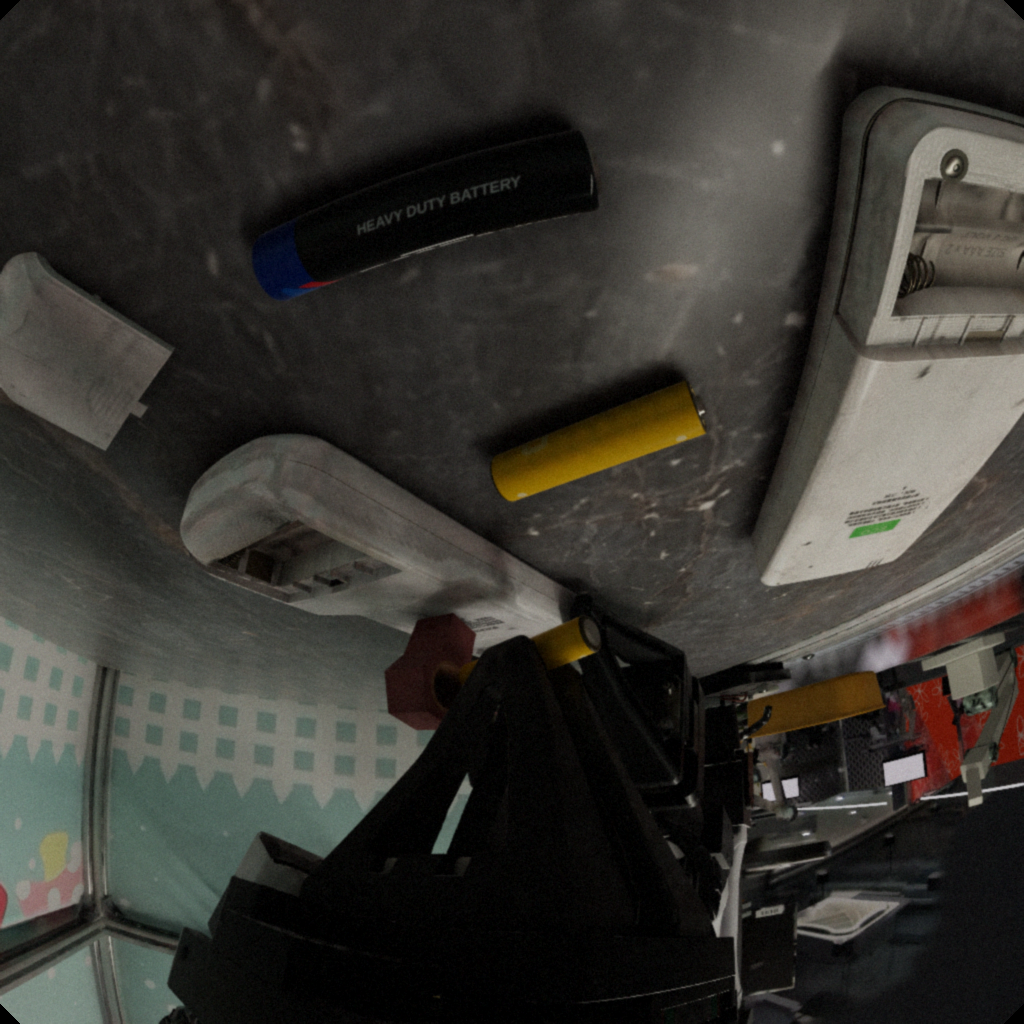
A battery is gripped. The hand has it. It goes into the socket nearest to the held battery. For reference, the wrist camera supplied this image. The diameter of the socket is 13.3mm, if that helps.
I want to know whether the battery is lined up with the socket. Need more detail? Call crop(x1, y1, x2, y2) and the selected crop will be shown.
crop(400, 570, 590, 760)
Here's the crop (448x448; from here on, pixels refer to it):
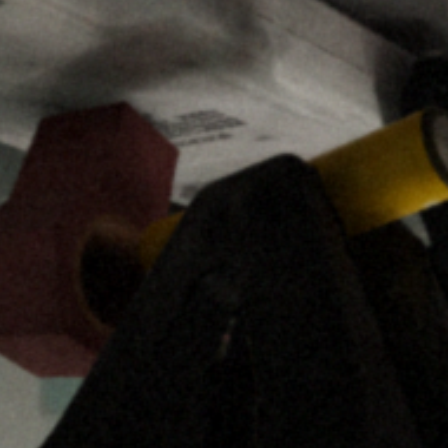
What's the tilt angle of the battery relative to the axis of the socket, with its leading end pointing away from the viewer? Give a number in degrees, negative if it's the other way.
3
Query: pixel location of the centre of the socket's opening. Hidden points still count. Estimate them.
[115, 276]
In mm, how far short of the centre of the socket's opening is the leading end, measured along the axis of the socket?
3.1 mm
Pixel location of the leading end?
[158, 263]
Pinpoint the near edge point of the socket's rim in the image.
[80, 279]
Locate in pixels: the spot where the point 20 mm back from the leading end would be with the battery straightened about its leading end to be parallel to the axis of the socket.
[295, 246]
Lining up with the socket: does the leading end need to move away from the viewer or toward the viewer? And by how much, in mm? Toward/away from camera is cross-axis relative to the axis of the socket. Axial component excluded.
5.0 mm toward
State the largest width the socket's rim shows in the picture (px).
105
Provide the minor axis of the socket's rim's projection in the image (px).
68
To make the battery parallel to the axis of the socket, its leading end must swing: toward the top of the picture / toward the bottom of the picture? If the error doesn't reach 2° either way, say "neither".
Up
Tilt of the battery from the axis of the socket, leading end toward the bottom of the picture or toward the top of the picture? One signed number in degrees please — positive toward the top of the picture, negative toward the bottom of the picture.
-11
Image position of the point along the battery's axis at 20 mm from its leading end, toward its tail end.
[284, 215]
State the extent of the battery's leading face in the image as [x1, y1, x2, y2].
[130, 225, 185, 301]
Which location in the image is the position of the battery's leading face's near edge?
[132, 266]
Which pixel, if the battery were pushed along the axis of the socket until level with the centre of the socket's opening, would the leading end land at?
[139, 265]
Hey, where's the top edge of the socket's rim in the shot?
[109, 223]
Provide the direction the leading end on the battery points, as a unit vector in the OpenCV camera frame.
[-0.78, 0.46, 0.43]
